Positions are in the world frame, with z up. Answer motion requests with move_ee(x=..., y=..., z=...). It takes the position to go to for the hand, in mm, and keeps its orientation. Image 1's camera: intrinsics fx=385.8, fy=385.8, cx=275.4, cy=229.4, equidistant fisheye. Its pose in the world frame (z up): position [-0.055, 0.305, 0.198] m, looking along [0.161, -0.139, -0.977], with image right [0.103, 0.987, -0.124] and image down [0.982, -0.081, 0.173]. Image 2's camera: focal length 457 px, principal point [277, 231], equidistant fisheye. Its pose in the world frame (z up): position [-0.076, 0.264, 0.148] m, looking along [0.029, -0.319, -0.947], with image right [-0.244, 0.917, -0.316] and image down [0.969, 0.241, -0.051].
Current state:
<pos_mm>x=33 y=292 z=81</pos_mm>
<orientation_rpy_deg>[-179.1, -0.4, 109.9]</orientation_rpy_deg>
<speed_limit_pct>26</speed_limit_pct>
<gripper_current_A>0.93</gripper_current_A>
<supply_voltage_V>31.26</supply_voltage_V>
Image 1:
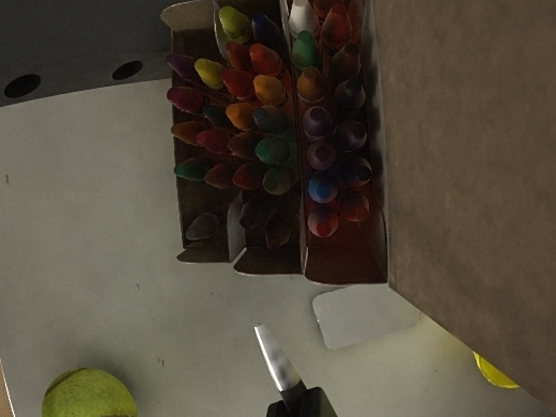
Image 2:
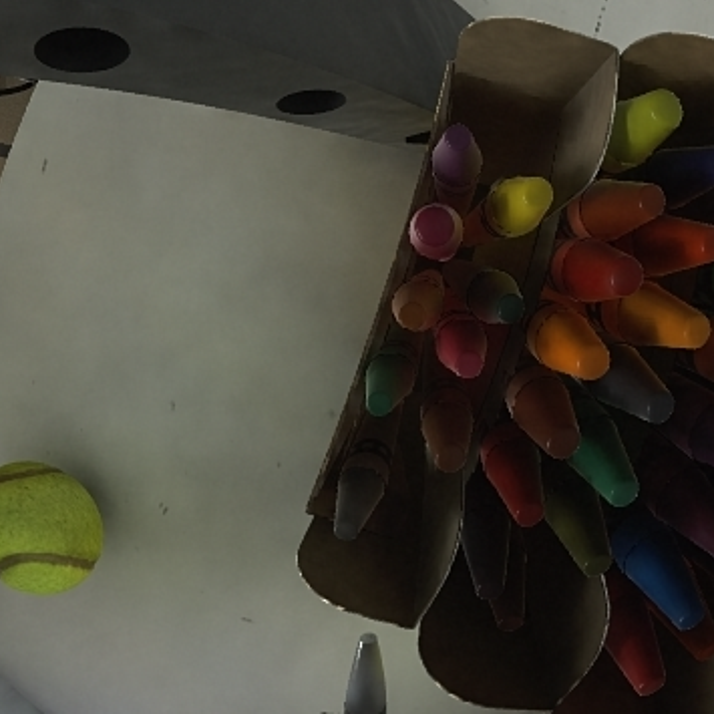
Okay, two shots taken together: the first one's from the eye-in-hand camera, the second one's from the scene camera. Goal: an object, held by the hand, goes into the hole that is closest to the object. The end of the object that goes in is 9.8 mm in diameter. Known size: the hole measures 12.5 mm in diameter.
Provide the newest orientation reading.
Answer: [-179.1, -0.4, 109.9]

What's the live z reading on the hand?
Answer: 81 mm

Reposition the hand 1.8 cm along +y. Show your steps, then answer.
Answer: Now at x=33 y=292 z=81
Move by x=0 y=18 z=0
x: 33 + 0 = 33
y: 292 + 18 = 310
z: 81 + 0 = 81
=> move_ee(x=33, y=310, z=81)

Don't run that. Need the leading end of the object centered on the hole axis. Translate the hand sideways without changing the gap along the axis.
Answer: move_ee(x=35, y=286, z=73)
